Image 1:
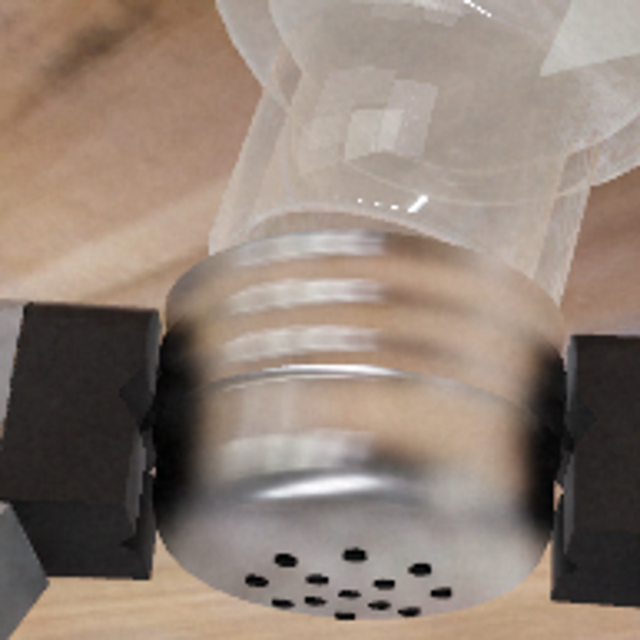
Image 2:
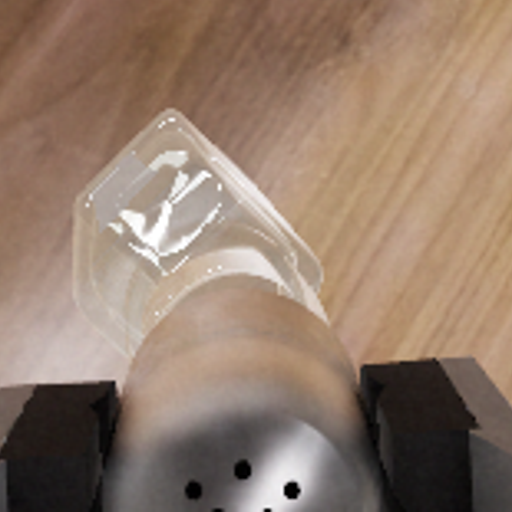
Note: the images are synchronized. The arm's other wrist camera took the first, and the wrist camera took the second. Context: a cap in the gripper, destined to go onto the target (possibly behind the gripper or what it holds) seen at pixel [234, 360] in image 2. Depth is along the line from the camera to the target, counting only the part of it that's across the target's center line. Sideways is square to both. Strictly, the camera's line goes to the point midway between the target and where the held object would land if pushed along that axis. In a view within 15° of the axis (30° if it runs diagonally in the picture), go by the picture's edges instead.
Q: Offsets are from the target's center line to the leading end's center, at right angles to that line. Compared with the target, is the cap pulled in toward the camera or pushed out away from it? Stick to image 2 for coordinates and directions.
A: Pushed out
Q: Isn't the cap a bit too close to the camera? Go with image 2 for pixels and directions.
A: No
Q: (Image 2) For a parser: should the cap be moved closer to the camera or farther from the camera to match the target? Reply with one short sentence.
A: It should be moved closer to the camera.
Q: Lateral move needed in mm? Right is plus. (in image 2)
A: 1 mm
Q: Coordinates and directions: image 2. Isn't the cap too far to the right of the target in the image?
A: No
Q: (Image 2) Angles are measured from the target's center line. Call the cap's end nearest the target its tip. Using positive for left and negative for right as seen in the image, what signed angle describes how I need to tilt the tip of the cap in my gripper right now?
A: 12°
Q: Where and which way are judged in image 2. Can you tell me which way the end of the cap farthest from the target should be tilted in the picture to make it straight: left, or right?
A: Right
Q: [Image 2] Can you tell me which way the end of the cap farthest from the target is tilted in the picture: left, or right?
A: Left
